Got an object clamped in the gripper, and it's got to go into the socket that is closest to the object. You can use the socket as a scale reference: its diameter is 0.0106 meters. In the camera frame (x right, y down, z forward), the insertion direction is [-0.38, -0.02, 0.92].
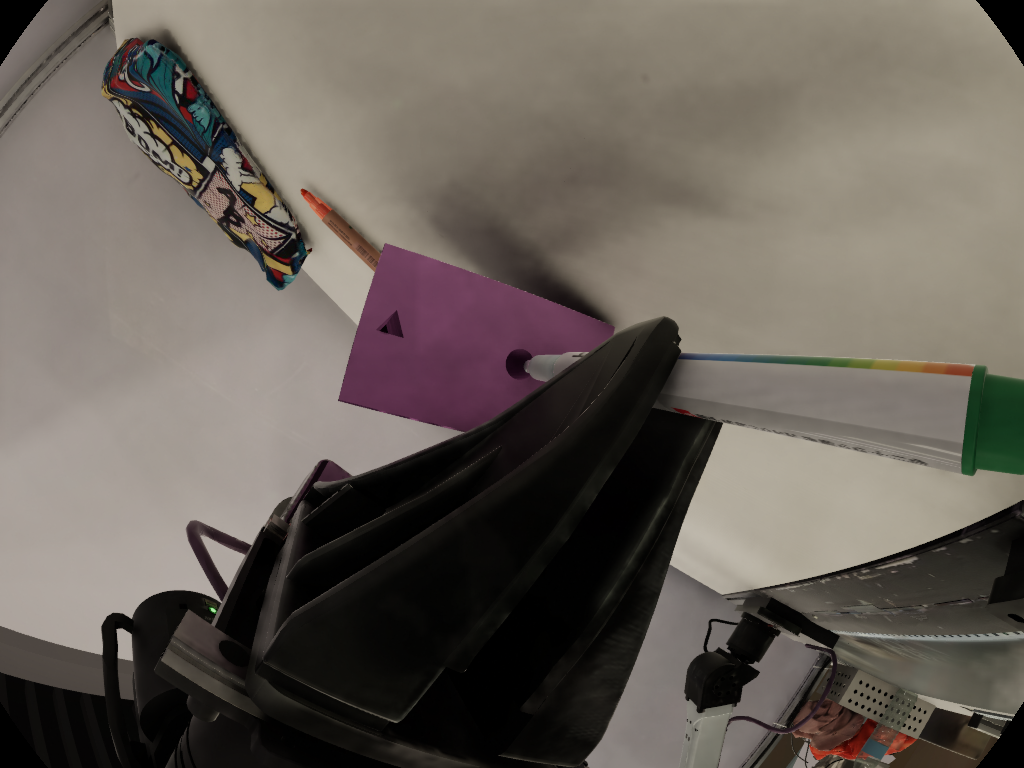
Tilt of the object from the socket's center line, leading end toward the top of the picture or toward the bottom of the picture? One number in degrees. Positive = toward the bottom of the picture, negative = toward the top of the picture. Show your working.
Leading end at (525,366)
50 mm back along its center line: (602,374)
If it were straight, that would be at (613,361)
The difference has a component of 11.8 px toward the bottom of the picture
At about 4.3 px/mm, that's 11.8 / 4.3 = 2.7 mm
Its back end leans asin(2.7 / 50) = 3° that way, so its leading end points toward the top of the picture
Answer: -3
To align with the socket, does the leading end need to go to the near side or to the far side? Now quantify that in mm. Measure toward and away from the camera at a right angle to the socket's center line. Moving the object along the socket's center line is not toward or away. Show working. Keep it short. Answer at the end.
Leading end at (525,366), socket at (520,364)
Gap along the axis ≈ 0.5 mm
Pushed straight in, it lands at (525,366)
Its miss has a component of 4.9 px to the far side
Scale that way ≈ 2.68 px/mm
Offset = 4.9 / 2.68 = 1.8 mm
Answer: Near side, 1.8 mm
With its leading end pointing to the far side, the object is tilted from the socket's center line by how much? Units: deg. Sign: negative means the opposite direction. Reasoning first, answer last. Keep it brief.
If it were straight, the object would be seen about 24° from end-on
It's seen about 21° from end-on
Its back end leans 24 - 21 = 3° to the near side, so its leading end points to the far side
Answer: 3
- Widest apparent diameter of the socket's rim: 31 px
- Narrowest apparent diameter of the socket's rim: 28 px
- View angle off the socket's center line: 24°
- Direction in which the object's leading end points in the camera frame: [-0.33, -0.08, 0.94]
